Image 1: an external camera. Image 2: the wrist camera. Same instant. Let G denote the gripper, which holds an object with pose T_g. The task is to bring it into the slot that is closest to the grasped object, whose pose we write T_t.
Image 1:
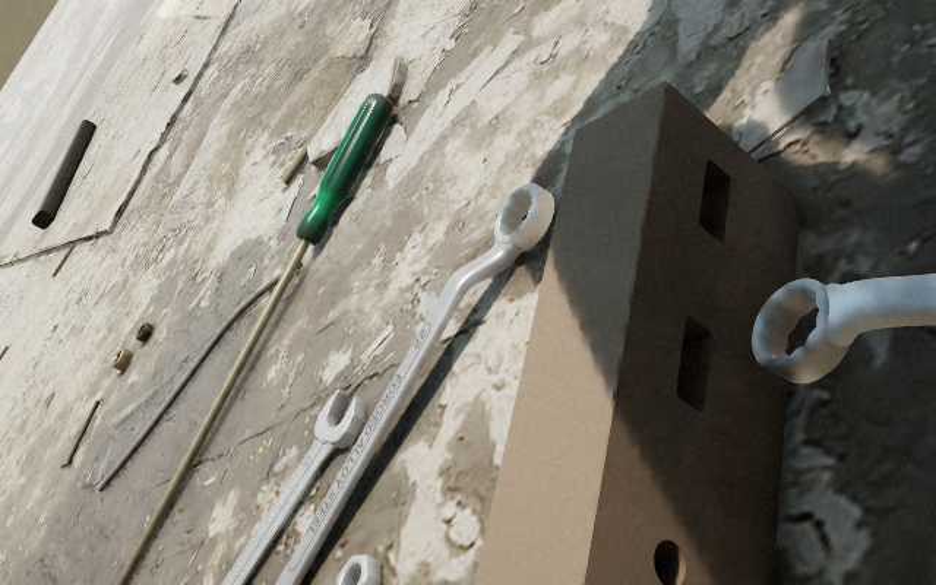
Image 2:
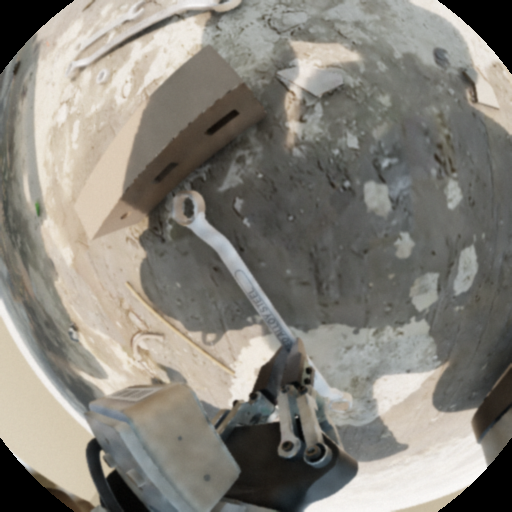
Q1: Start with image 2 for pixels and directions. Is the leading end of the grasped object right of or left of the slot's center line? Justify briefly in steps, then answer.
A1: Leading end at [179, 194], slot at [164, 173]
Gap along the axis ≈ 20.9 mm
Pushed straight in, it lands at [166, 173]
Its miss has a component of 2.2 px right
Scale that way ≈ 1.3 px/mm
Offset = 2.2 / 1.3 = 1.7 mm
So: right
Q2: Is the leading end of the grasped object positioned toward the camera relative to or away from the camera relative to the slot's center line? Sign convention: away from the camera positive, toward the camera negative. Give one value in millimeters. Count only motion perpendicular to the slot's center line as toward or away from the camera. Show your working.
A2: Image 2: leading end at [179, 194], slot at [164, 173]
Image 1: leading end at [763, 348], slot at [694, 363]
Let g be the gap along the axis, d the offset away from image 2's camera, and s the offset to the right in image 2
s ≈ 1.7 mm
In image 2 it looks 20.1 mm out along the axis: 0.93 g + 0.37 d = 20.1
In image 1 it looks 1.2 mm across the axis (down is positive): 0.93 d - 0.36 s = 1.2
Solving: g = 20.8 mm, d = 1.9 mm
So: 1.9
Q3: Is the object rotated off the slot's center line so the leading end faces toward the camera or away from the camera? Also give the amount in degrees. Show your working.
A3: If it were straight, the object would be seen about 75° from end-on
It's seen about 68° from end-on
Its tail end leans 75 - 68 = 7° toward the camera, so its leading end points away from the camera
So: away, 7 degrees
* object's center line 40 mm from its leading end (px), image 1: [893, 290]
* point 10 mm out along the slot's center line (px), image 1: [724, 355]
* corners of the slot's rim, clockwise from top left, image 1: [686, 313], [713, 333], [703, 414], [675, 395]
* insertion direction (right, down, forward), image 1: [-0.64, 0.28, 0.72]
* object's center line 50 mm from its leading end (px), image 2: [214, 249]
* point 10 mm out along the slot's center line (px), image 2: [170, 183]
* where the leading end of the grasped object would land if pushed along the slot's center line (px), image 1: [700, 366]
